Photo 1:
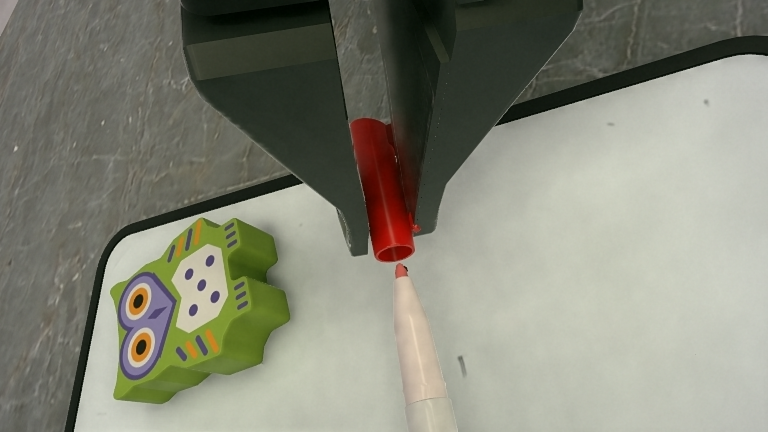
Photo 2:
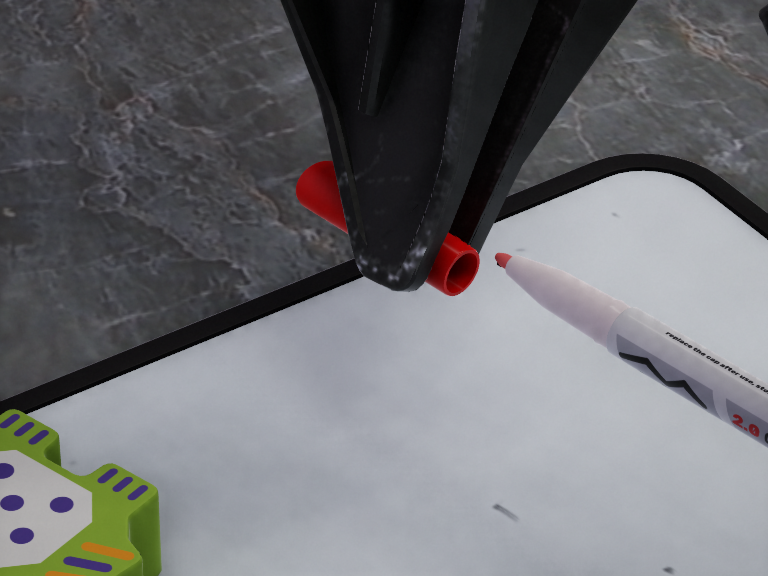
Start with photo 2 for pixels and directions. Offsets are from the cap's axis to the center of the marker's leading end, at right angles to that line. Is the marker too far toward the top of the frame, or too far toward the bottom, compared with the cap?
Too far toward the top

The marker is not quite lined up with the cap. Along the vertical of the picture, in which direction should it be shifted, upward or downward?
Downward
